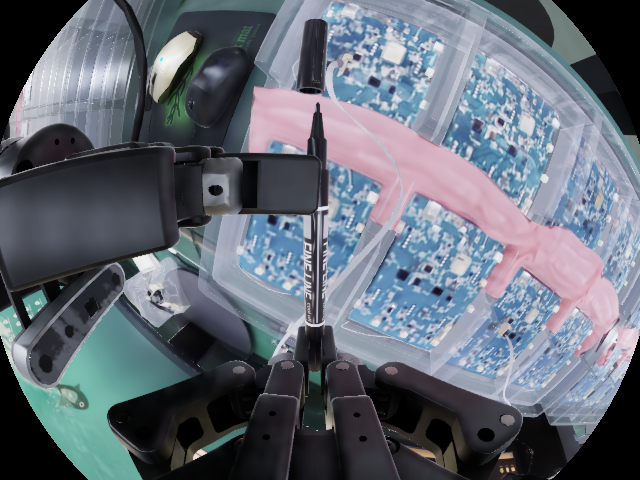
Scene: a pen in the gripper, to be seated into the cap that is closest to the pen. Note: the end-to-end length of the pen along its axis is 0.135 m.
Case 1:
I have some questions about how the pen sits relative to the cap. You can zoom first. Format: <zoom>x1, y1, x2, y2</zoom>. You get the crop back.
<zoom>270, 60, 370, 160</zoom>
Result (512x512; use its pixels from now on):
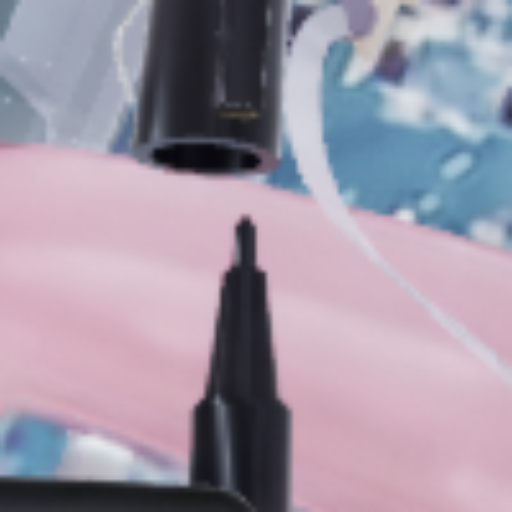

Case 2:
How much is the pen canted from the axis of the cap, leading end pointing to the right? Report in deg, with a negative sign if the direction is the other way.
-3

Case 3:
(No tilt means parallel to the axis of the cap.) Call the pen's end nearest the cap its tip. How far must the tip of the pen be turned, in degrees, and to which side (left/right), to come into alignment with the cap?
3 degrees, right
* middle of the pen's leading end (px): (245, 216)
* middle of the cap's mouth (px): (206, 158)
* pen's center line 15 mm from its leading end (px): (241, 410)
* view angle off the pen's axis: 76°
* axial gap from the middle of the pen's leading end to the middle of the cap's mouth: 4.5 mm
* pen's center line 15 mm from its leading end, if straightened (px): (230, 409)
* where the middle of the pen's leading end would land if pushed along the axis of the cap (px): (249, 161)
